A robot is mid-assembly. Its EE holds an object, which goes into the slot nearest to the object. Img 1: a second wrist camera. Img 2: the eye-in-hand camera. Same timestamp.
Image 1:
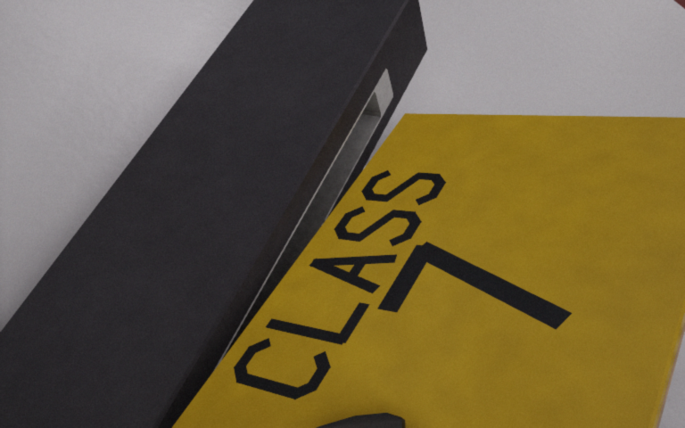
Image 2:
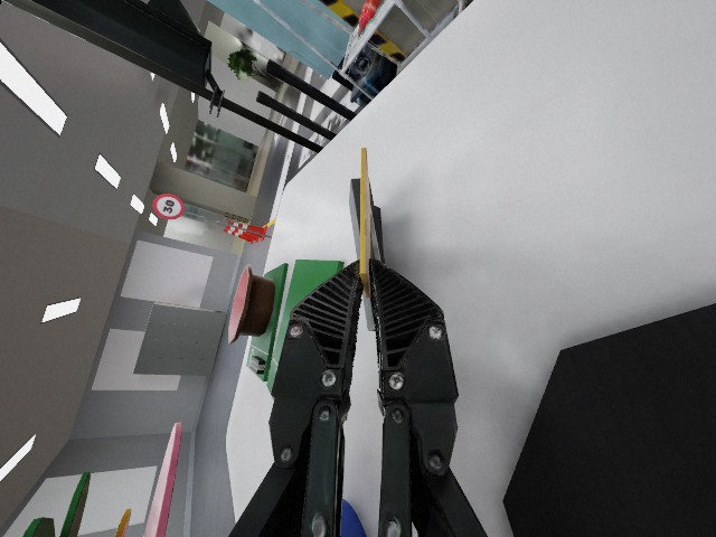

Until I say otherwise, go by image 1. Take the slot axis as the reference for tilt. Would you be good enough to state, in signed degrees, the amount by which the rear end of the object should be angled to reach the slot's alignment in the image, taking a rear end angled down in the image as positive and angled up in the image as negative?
+4°
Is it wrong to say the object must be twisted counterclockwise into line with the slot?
No
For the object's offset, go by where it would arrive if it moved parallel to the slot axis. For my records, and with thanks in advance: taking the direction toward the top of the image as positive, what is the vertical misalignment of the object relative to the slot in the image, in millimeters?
+1.9 mm
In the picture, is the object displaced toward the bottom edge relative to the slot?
No
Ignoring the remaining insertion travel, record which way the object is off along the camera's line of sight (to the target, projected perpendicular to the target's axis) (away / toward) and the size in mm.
Toward, 3.9 mm
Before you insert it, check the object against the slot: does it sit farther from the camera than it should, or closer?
Closer
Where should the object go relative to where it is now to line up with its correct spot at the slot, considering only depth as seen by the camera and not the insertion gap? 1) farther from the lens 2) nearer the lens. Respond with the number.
1
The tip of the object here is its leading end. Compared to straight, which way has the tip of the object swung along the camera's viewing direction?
Away from the camera
